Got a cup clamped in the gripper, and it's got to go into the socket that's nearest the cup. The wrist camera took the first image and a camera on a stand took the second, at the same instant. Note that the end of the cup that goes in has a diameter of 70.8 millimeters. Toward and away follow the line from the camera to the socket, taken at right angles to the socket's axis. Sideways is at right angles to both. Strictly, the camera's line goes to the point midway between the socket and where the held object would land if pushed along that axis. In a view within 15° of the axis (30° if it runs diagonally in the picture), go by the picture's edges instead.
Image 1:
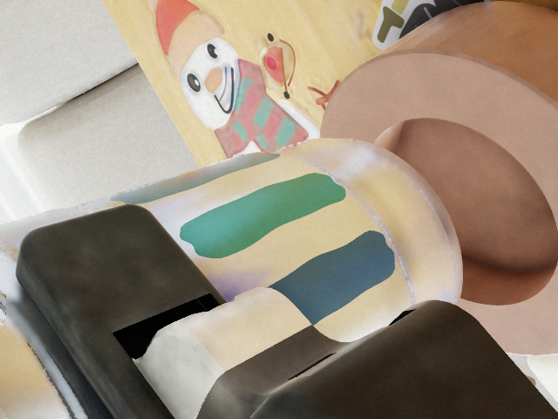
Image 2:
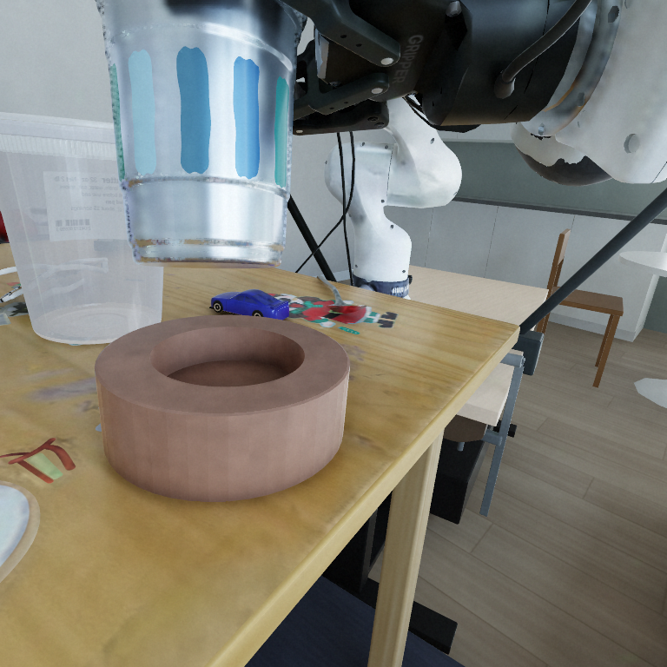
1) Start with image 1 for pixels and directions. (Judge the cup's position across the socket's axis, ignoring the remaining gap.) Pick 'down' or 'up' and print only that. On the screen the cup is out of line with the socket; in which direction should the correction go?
down
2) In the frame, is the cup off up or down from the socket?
up
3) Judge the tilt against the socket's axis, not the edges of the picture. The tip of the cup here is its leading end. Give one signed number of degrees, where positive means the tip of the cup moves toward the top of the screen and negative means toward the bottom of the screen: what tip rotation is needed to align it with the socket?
6
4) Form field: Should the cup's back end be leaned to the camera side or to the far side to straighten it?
The back end should be leaned 14° to the far side.
